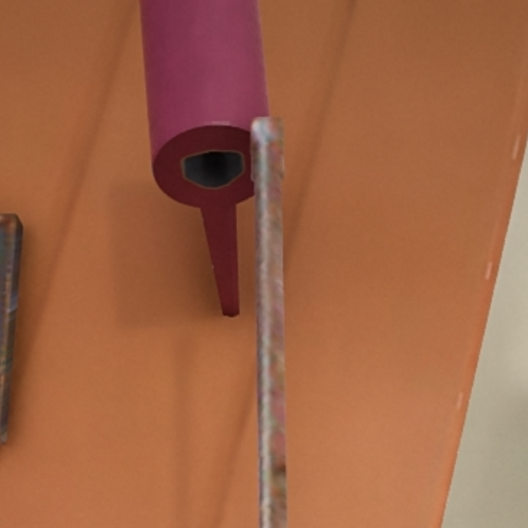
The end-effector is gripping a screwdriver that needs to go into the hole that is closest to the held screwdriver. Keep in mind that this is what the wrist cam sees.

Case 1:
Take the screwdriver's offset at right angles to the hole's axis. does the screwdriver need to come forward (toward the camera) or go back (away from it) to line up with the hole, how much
back, 12 mm
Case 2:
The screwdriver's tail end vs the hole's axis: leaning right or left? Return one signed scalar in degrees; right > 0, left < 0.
-4
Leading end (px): [266, 120]
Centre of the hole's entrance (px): [213, 170]
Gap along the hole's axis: 1 mm
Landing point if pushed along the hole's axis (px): [266, 112]
